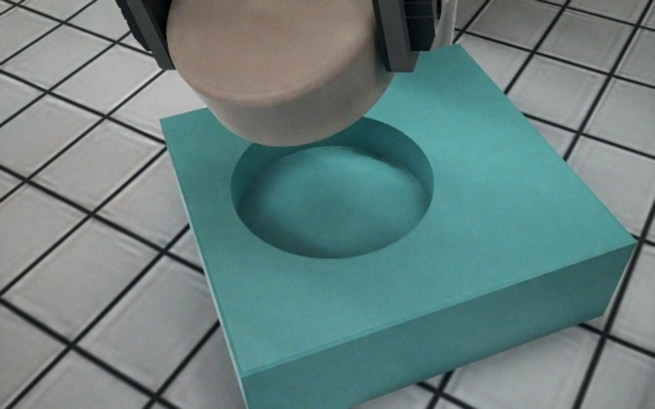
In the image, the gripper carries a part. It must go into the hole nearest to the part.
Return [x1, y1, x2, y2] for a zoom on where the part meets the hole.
[150, 0, 520, 370]
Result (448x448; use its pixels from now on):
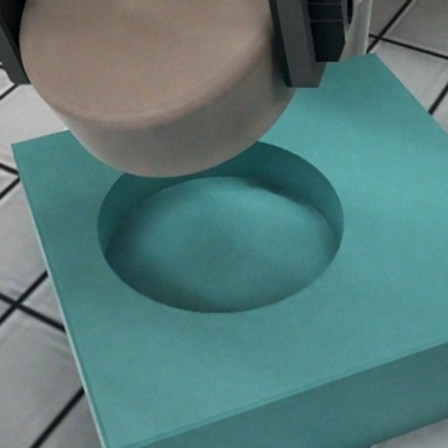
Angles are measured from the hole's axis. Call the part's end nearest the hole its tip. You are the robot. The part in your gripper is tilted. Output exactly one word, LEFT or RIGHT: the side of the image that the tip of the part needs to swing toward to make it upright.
LEFT
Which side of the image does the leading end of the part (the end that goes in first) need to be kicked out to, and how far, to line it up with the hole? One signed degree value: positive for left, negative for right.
15.2°
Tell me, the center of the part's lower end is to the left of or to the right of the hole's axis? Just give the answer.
left
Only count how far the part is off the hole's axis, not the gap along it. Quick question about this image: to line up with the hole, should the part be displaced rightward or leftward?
It should be displaced rightward.
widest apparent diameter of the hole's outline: 247 px
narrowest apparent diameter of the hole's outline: 174 px
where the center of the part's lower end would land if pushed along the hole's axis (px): (189, 180)
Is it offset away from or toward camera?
Away
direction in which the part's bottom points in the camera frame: [0.28, 0.37, 0.88]
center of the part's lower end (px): (180, 65)
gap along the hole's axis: 39.2 mm
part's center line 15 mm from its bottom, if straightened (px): (176, 12)
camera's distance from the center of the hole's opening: 22.7 cm
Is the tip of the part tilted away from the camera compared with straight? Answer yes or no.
yes
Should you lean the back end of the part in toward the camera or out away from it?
away
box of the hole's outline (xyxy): [97, 138, 343, 312]
